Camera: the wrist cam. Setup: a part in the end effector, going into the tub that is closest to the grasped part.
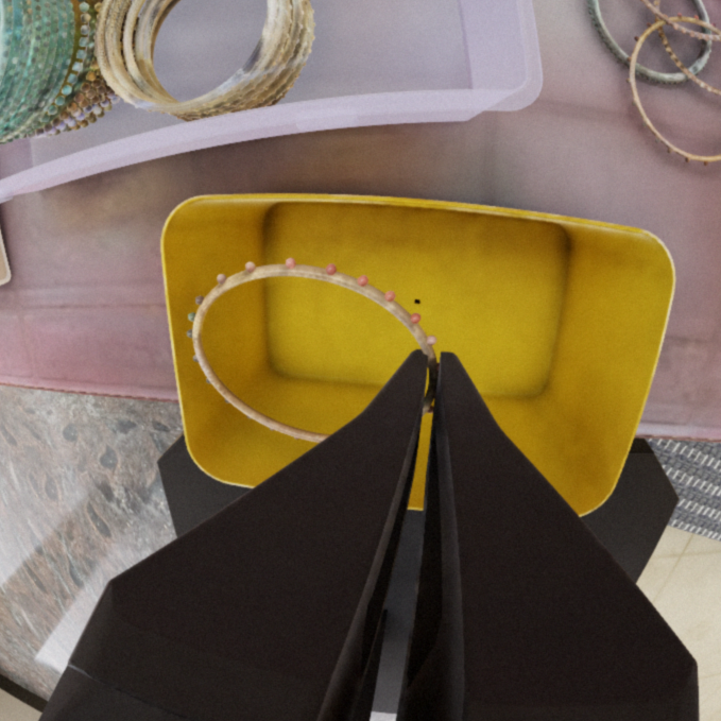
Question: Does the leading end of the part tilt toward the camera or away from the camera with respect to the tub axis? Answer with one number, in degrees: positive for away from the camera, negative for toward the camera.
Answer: -24
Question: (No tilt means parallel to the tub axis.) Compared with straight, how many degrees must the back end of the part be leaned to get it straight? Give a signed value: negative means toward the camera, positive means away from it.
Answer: -24°
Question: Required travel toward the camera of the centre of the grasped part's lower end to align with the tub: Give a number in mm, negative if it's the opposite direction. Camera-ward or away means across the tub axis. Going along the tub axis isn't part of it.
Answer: -1.1
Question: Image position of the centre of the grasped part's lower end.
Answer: (312, 365)
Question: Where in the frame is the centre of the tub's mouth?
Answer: (412, 375)
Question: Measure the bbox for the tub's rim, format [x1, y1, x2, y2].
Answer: [163, 202, 678, 517]
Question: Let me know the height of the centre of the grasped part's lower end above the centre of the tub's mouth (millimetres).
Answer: 11.3 mm
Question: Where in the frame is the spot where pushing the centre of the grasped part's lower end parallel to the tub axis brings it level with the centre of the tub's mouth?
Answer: (321, 347)
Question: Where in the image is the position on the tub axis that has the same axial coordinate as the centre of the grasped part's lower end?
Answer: (411, 397)
